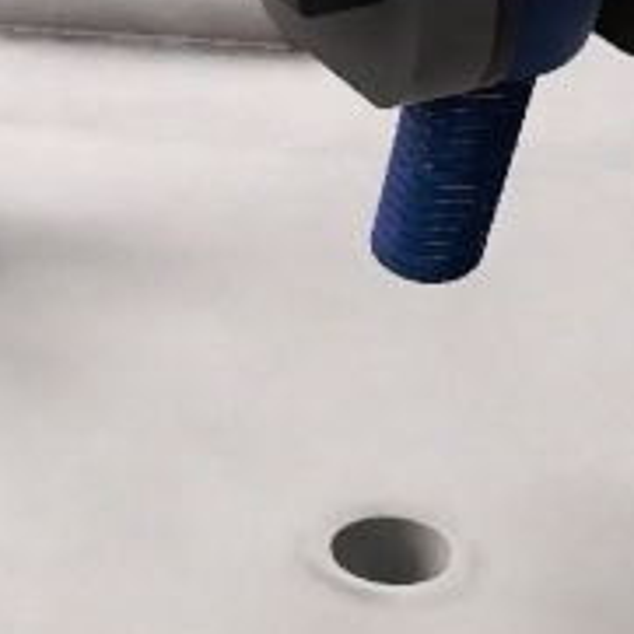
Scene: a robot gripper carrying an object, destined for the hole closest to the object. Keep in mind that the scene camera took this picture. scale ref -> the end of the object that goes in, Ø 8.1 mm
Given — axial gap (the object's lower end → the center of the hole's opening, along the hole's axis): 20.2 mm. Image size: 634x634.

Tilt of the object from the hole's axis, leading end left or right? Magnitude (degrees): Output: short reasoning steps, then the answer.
Leading end at (425, 248)
10 mm back along its center line: (455, 140)
If it were straight, that would be at (438, 115)
The difference has a component of 19.0 px right
At about 14.75 px/mm, that's 19.0 / 14.75 = 1.3 mm
Its rear end leans asin(1.3 / 10) = 7° that way, so its leading end points left
Answer: 7° left
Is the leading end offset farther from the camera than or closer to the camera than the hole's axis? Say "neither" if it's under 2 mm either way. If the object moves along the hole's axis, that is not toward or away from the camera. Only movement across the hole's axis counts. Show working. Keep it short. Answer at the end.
Leading end at (425, 248), hole at (392, 548)
Gap along the axis ≈ 20.2 mm
Pushed straight in, it lands at (402, 486)
Its miss has a component of 63.0 px farther from the camera
Scale that way ≈ 7.08 px/mm
Offset = 63.0 / 7.08 = 8.9 mm
Answer: farther
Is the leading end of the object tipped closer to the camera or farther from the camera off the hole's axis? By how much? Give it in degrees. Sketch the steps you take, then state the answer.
If it were straight, the object would be seen about 65° from end-on
It's seen about 48° from end-on
Its rear end leans 65 - 48 = 17° closer to the camera, so its leading end points farther from the camera
Answer: 17° farther
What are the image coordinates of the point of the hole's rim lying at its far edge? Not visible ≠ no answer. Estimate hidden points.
(395, 516)
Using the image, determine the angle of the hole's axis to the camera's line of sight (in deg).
56
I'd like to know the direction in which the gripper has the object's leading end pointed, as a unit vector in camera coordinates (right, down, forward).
[-0.07, 0.57, 0.82]
